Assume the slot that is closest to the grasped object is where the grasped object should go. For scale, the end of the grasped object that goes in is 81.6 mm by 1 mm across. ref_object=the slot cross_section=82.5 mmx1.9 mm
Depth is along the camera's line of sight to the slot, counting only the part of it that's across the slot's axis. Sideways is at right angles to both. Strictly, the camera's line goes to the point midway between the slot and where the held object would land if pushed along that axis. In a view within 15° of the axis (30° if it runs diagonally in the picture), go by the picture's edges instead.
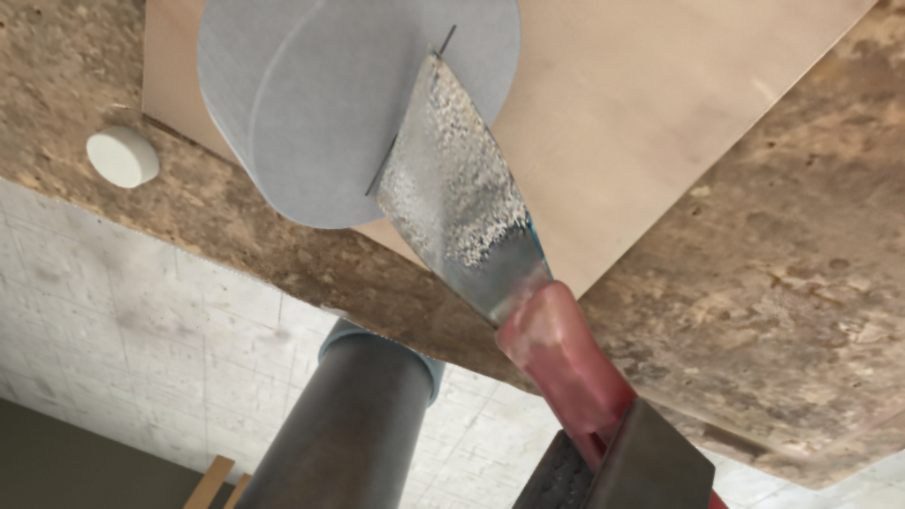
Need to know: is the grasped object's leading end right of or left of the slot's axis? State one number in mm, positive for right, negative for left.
-5.8

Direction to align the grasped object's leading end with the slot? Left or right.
right

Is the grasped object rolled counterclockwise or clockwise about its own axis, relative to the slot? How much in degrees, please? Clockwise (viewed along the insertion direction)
counterclockwise, 14 deg

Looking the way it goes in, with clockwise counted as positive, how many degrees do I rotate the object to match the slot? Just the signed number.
+14

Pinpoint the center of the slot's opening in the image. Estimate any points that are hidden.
(404, 121)

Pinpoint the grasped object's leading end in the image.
(398, 135)

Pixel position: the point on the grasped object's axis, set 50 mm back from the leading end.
(464, 227)

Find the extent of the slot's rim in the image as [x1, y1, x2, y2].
[366, 24, 454, 195]

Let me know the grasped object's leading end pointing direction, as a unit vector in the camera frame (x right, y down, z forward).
[-0.54, -0.78, 0.32]

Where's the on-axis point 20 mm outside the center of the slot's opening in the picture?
(433, 152)

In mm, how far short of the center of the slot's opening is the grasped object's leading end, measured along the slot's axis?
3.1 mm

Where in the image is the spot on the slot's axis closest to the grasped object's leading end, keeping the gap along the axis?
(409, 126)

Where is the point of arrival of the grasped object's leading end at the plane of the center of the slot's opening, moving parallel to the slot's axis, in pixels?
(393, 130)
